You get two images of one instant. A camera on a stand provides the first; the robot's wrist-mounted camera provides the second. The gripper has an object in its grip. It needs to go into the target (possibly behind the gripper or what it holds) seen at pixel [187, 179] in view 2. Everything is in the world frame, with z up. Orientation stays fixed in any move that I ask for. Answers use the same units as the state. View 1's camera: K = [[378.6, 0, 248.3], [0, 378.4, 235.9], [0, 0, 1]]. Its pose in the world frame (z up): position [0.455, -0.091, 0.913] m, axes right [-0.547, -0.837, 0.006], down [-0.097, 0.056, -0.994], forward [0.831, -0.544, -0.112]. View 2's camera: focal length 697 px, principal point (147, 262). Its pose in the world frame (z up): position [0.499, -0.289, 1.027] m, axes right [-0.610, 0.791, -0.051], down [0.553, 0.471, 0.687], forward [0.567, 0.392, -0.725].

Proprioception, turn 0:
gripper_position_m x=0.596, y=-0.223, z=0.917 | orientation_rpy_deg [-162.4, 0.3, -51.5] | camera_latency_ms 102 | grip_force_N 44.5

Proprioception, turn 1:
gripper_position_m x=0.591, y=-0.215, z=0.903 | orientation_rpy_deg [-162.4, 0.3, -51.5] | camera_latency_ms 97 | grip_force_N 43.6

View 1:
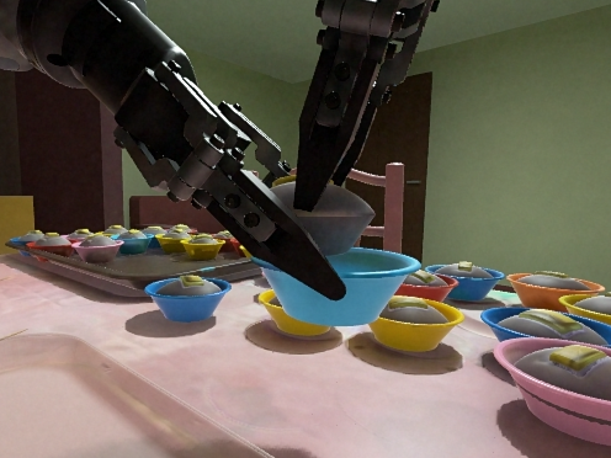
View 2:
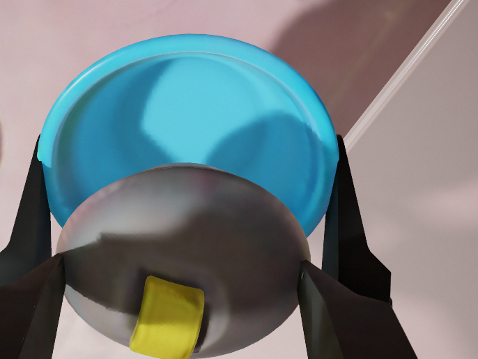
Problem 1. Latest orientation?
[-162.4, 0.3, -51.5]

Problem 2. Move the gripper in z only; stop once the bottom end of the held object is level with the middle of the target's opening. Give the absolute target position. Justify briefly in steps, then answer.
Now at x=0.591, y=-0.215, z=0.903
Move by x=0.000, y=0.000, z=-0.002
x: 0.591 + 0.000 = 0.591
y: -0.215 + 0.000 = -0.215
z: 0.903 - 0.002 = 0.901
Answer: x=0.591, y=-0.215, z=0.901
